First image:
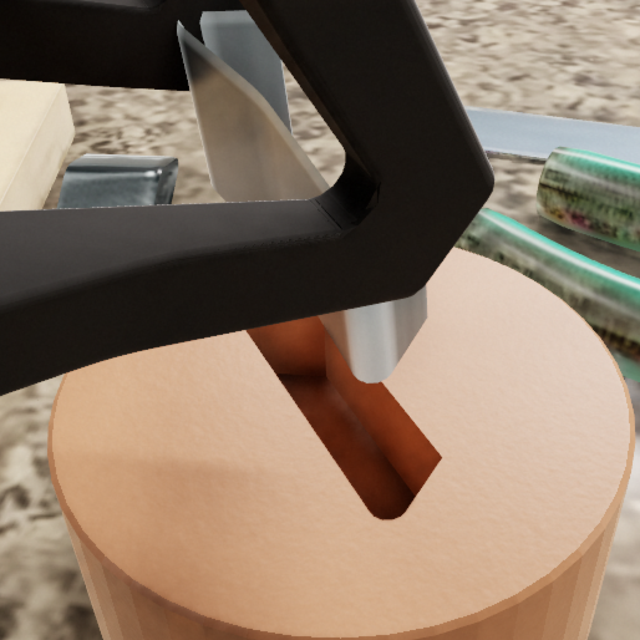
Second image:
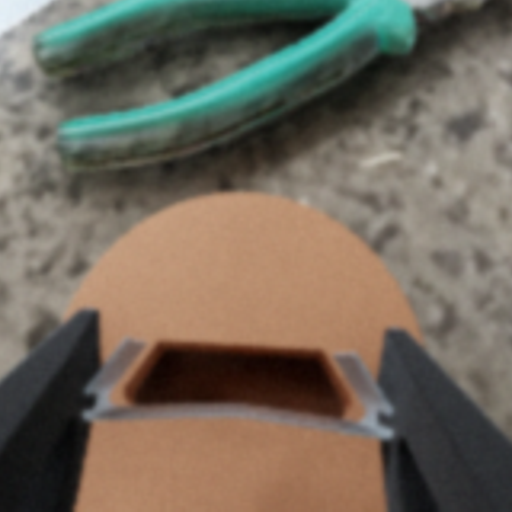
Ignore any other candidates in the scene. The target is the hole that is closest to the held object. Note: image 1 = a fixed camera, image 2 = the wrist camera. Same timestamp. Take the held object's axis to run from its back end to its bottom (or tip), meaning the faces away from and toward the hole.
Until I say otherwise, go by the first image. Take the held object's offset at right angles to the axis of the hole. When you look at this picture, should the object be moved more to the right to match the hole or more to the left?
right
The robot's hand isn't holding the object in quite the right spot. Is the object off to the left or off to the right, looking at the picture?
It's off to the left.
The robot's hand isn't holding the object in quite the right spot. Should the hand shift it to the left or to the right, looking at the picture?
It should shift it to the right.
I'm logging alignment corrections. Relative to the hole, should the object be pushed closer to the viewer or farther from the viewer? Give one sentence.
It should be pushed farther from the viewer.
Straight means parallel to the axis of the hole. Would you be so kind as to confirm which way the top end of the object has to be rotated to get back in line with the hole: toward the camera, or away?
Away
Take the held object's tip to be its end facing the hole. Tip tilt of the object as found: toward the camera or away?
As found, the tip is tilted 4° away from the camera.
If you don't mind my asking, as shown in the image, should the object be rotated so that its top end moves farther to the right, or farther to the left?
Its top end should move 4° farther to the right.
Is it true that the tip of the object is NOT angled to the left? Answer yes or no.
yes
